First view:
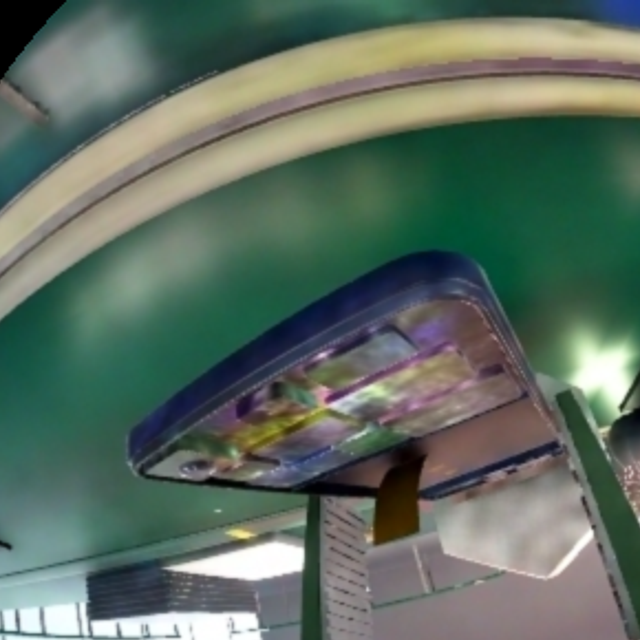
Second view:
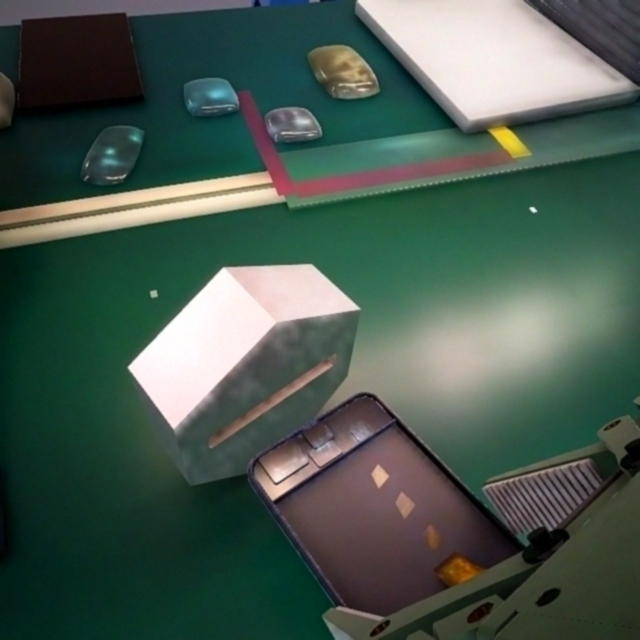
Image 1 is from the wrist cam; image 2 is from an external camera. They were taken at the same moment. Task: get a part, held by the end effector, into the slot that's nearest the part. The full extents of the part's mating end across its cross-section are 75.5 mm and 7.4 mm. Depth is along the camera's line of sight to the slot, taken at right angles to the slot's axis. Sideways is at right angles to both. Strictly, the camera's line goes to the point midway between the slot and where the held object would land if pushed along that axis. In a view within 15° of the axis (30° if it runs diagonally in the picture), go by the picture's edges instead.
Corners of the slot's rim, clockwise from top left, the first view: (447, 487), (575, 437), (582, 456), (452, 505)
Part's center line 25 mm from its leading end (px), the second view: (339, 463)
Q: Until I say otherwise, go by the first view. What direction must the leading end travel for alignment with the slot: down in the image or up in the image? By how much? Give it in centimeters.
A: 0.3 cm up
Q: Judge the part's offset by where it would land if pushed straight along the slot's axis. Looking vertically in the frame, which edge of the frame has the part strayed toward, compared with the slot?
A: The bottom edge
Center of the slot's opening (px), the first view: (512, 473)
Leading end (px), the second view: (307, 425)
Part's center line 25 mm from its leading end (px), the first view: (484, 467)
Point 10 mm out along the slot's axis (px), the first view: (506, 470)
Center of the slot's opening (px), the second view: (276, 398)
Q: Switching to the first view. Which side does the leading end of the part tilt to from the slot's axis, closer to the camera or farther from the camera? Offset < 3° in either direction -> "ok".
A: Farther
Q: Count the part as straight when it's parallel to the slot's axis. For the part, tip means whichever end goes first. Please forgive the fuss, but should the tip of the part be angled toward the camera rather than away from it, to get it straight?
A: Yes
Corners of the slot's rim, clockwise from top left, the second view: (207, 438), (336, 352), (334, 364), (209, 449)
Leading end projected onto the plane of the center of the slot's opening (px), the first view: (509, 478)
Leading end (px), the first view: (497, 471)
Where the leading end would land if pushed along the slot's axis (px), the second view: (279, 394)
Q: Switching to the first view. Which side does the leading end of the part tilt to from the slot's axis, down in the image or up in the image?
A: Up
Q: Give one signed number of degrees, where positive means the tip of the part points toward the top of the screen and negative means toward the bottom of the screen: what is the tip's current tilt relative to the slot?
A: 2
